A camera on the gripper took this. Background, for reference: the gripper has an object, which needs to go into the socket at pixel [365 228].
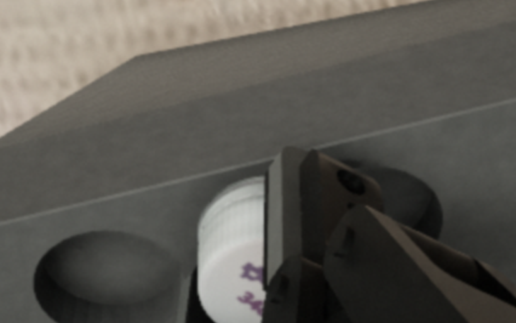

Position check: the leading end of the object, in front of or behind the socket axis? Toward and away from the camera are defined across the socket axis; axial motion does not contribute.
In front
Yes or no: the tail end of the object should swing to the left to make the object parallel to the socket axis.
No
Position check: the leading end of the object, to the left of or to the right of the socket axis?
Left
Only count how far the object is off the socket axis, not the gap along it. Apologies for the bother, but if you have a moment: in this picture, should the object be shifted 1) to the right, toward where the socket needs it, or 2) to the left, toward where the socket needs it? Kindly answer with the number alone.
1
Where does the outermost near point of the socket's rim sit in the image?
(358, 167)
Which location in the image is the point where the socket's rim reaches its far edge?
(372, 282)
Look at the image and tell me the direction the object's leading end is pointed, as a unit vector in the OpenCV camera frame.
[0.01, -0.55, 0.84]
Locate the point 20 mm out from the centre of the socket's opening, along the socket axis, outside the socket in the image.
(381, 293)
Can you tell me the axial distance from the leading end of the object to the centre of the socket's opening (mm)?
4 mm
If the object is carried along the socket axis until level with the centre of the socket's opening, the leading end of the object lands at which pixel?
(269, 220)
